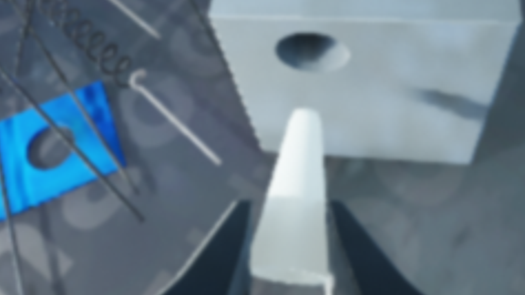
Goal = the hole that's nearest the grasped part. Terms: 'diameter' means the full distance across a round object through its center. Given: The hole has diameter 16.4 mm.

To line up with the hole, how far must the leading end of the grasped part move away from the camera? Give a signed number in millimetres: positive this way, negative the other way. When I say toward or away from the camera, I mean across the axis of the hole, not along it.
-3
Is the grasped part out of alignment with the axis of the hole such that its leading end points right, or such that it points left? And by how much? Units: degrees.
0°
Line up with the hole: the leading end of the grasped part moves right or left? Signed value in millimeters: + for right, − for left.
0
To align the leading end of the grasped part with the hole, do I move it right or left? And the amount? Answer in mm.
0 mm
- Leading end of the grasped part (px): (306,110)
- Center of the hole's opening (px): (311,53)
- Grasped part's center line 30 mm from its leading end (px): (289,257)
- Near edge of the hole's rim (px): (314,33)
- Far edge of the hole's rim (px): (309,72)
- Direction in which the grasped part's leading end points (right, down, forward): [0.12, -0.85, 0.51]
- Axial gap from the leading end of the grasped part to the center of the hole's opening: 13 mm
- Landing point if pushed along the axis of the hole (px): (312,59)
